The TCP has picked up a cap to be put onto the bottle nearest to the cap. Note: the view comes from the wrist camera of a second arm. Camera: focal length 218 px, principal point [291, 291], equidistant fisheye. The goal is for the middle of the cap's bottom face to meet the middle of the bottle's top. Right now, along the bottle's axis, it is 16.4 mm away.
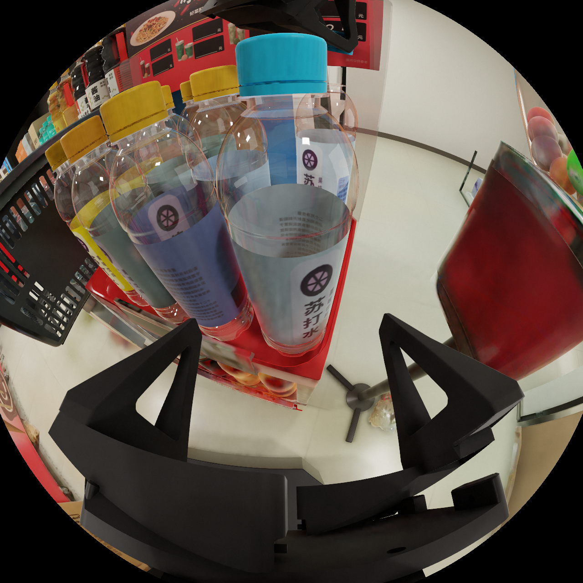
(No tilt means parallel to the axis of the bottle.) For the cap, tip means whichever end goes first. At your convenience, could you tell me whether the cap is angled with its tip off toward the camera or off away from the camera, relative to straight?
Away
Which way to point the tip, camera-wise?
Toward the camera.
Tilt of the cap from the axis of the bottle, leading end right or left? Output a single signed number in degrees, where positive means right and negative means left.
-8
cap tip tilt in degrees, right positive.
-8
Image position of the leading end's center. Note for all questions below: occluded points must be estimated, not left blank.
[335, 51]
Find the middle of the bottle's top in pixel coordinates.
[328, 66]
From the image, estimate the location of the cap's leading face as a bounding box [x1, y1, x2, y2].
[318, 48, 352, 55]
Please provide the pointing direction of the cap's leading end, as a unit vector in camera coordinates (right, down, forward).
[-0.09, 0.38, 0.92]
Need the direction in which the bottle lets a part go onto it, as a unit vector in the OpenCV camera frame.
[0.03, 0.55, 0.83]
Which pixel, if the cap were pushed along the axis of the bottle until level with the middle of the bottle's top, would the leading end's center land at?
[334, 66]
